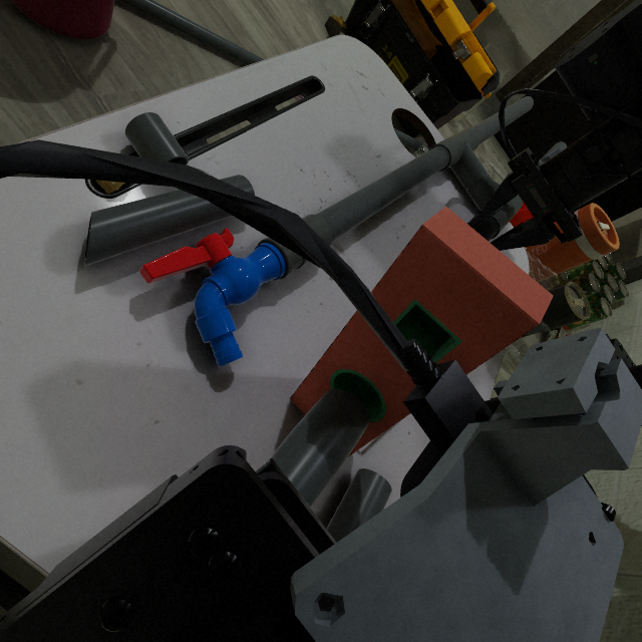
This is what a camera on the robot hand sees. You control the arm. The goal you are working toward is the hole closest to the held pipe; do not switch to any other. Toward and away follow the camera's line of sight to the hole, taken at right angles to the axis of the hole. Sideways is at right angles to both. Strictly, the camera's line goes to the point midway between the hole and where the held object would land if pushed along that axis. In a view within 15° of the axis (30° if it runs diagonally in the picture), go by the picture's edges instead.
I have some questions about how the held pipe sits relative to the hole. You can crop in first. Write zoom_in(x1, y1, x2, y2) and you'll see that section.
zoom_in(260, 340, 410, 490)
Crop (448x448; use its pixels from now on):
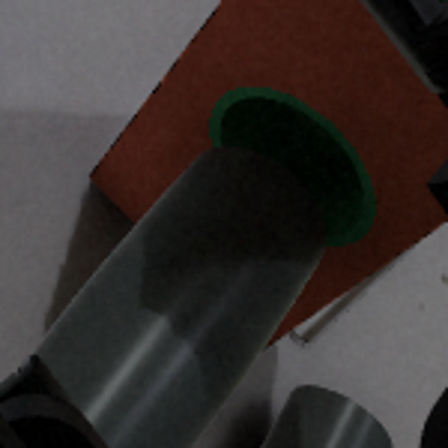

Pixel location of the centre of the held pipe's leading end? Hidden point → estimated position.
[256, 210]

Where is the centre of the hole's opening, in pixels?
[289, 168]

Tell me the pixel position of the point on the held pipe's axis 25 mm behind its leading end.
[188, 299]

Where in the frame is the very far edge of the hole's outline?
[257, 204]

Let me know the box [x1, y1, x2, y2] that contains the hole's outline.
[220, 97, 363, 236]

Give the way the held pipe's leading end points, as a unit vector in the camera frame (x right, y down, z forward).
[0.52, -0.46, 0.72]

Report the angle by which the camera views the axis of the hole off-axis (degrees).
54

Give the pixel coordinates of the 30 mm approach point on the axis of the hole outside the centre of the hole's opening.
[197, 272]

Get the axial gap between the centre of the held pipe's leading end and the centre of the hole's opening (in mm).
8.3

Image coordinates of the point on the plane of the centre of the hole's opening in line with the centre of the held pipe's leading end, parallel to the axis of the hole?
[279, 183]

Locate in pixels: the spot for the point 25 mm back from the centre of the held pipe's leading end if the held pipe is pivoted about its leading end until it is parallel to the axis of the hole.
[177, 300]

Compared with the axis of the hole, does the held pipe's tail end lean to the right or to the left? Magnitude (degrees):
3 degrees right

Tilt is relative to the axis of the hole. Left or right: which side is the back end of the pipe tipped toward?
Right

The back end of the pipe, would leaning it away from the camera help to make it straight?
Yes

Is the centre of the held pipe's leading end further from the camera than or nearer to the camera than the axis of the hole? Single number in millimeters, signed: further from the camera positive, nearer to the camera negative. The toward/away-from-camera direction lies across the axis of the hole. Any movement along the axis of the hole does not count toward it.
5.9

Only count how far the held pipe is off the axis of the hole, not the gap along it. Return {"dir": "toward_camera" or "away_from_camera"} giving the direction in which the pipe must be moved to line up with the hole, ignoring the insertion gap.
{"dir": "toward_camera"}

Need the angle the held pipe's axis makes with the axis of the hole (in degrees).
6
